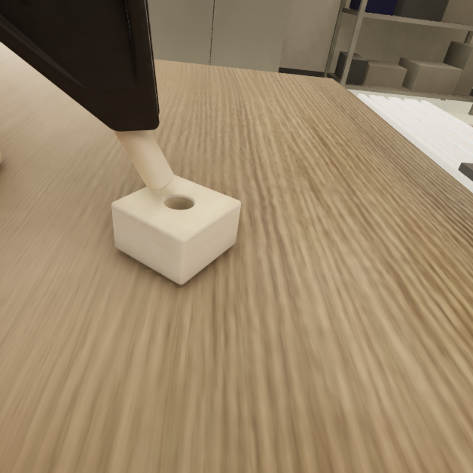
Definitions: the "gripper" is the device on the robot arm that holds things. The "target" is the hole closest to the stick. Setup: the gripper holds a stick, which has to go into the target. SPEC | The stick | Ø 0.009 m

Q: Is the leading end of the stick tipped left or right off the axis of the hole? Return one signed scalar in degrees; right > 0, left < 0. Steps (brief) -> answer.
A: Leading end at (161, 182)
10 mm back along its center line: (145, 154)
If it were straight, that would be at (161, 151)
The difference has a component of 16.4 px left
At about 3.5 px/mm, that's 16.4 / 3.5 = 4.7 mm
Its top leans asin(4.7 / 10) = 28° that way, so its leading end points right
=> +28
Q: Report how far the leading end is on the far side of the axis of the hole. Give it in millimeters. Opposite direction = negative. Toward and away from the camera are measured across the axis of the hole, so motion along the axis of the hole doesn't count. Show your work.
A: Leading end at (161, 182), hole at (179, 201)
Gap along the axis ≈ 4.9 mm
Pushed straight in, it lands at (161, 196)
Its miss has a component of 3.7 px to the far side
Scale that way ≈ 1.55 px/mm
Offset = 3.7 / 1.55 = 2.4 mm
=> +2.4
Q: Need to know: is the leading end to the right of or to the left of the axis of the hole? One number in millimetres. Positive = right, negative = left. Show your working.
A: Leading end at (161, 182), hole at (179, 201)
Gap along the axis ≈ 4.9 mm
Pushed straight in, it lands at (161, 196)
Its miss has a component of 17.8 px left
Scale that way ≈ 3.23 px/mm
Offset = 17.8 / 3.23 = 5.5 mm
=> -5.5
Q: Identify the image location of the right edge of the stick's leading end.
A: (174, 176)
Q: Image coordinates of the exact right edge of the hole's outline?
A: (194, 201)
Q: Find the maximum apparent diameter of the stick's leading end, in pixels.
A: 29
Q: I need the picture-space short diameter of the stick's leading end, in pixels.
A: 11
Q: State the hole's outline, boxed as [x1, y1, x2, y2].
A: [163, 193, 194, 208]
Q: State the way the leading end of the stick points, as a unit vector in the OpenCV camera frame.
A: [0.37, 0.73, 0.58]
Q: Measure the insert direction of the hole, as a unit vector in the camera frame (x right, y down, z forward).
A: [-0.11, 0.81, 0.58]
